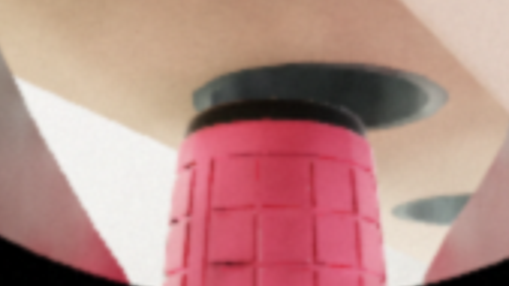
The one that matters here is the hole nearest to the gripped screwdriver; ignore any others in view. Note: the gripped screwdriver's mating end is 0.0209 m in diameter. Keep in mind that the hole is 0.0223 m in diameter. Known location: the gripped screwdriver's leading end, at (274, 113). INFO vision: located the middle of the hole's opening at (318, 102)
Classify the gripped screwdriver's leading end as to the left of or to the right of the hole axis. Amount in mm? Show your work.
Leading end at (274, 113), hole at (318, 102)
Gap along the axis ≈ 2.1 mm
Pushed straight in, it lands at (275, 93)
Its miss has a component of 43.1 px to the left
Scale that way ≈ 9.9 px/mm
Offset = 43.1 / 9.9 = 4.4 mm
Answer: Left, 4.4 mm
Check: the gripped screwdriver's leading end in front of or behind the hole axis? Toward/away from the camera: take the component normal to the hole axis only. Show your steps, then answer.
Leading end at (274, 113), hole at (318, 102)
Gap along the axis ≈ 2.1 mm
Pushed straight in, it lands at (275, 93)
Its miss has a component of 9.0 px toward the viewer
Scale that way ≈ 2.86 px/mm
Offset = 9.0 / 2.86 = 3.1 mm
Answer: In front
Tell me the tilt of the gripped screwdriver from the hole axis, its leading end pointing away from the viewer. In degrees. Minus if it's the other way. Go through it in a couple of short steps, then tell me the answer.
Leading end at (274, 113)
10 mm back along its center line: (274, 211)
If it were straight, that would be at (274, 212)
The difference has a component of 0.5 px toward the viewer
At about 1.99 px/mm, that's 0.5 / 1.99 = 0.3 mm
Its rear end leans asin(0.3 / 10) = 2° that way, so its leading end points away from the viewer
Answer: 2
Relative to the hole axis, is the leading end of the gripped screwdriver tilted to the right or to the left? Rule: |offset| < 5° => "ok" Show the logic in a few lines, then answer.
Leading end at (274, 113)
10 mm back along its center line: (274, 211)
If it were straight, that would be at (274, 212)
The difference has a component of 0.0 px to the right
At about 10.29 px/mm, that's 0.0 / 10.29 = 0.0 mm
Its rear end leans asin(0.0 / 10) = 0° that way
Answer: ok
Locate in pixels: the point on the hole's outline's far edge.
(316, 131)
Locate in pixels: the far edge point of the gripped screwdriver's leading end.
(276, 137)
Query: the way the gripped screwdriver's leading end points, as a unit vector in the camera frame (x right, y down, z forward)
[0.02, -0.96, 0.28]
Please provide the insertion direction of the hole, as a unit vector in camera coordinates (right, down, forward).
[0.02, -0.97, 0.26]
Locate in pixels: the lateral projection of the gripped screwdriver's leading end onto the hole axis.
(318, 121)
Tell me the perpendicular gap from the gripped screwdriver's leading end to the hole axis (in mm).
5.4 mm
